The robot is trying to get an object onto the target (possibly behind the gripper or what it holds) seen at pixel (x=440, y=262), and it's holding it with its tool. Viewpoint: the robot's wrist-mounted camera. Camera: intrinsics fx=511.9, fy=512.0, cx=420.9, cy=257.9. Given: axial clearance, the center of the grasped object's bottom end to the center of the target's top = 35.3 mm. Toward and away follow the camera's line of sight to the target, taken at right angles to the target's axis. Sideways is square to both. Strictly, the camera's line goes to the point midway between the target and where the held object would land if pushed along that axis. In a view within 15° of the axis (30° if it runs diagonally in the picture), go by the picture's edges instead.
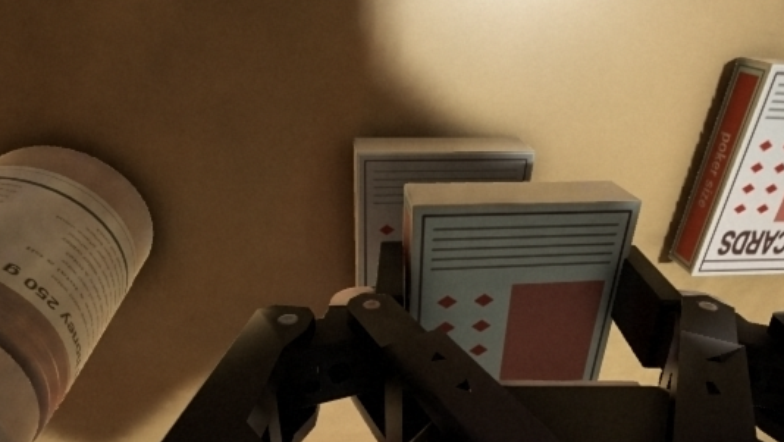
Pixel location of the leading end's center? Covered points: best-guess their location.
(495,308)
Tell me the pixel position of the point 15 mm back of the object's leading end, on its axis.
(509,334)
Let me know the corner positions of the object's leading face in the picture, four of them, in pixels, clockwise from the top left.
(403,182), (612,180), (564,402), (398,416)
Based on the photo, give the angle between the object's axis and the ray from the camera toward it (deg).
36.9°
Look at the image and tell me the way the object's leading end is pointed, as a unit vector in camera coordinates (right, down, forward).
[-0.15, -0.45, 0.88]
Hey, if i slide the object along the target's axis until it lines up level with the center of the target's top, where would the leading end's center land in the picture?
(470,257)
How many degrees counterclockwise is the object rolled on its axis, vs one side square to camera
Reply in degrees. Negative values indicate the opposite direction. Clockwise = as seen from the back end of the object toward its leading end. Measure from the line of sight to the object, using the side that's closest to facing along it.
-29.0
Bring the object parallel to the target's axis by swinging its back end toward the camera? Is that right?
no
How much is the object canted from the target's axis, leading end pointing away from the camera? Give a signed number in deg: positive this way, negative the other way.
2.6
